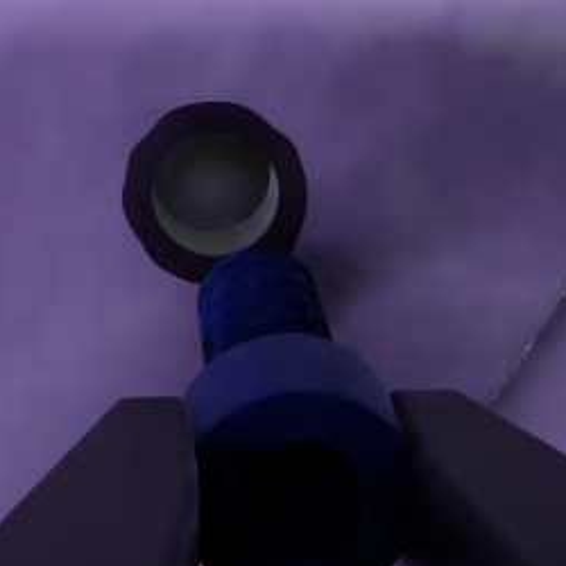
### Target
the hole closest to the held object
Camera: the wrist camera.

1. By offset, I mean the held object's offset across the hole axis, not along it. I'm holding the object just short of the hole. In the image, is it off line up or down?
down

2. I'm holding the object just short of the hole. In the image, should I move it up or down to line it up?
up

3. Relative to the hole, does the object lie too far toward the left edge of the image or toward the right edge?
It lies too far toward the right edge.

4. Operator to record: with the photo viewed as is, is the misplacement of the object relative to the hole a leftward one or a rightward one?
Rightward

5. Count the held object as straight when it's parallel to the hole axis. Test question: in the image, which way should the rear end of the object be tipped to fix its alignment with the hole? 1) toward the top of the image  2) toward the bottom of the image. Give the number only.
1

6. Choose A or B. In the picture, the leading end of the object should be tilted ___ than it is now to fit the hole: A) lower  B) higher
A
